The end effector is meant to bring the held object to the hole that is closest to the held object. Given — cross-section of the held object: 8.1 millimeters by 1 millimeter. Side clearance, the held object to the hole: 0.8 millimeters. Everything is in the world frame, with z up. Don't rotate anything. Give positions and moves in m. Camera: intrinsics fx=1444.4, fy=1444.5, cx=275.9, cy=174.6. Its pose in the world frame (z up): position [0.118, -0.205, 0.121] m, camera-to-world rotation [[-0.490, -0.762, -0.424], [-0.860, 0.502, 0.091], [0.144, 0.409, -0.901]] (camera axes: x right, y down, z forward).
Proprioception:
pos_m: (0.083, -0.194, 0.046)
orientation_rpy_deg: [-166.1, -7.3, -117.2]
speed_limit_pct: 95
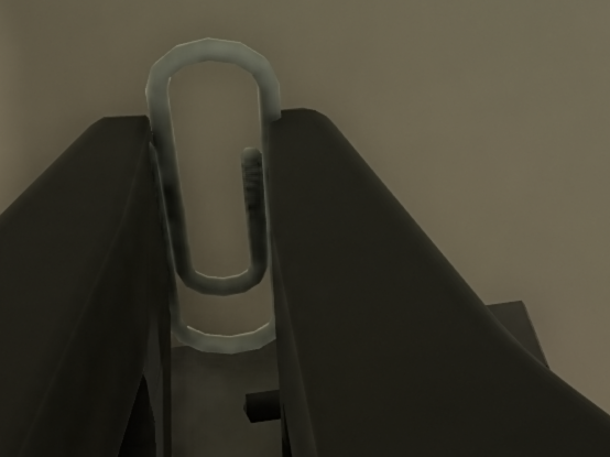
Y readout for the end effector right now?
-0.194
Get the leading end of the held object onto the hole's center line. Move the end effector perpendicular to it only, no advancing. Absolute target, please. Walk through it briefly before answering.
Now at (0.083, -0.194, 0.046)
Move by (-0.002, -0.005, 0.000)
x: 0.083 - 0.002 = 0.081
y: -0.194 - 0.005 = -0.199
z: 0.046 + 0.000 = 0.046
Final answer: (0.081, -0.199, 0.046)
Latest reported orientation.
[-166.1, -7.3, -117.2]
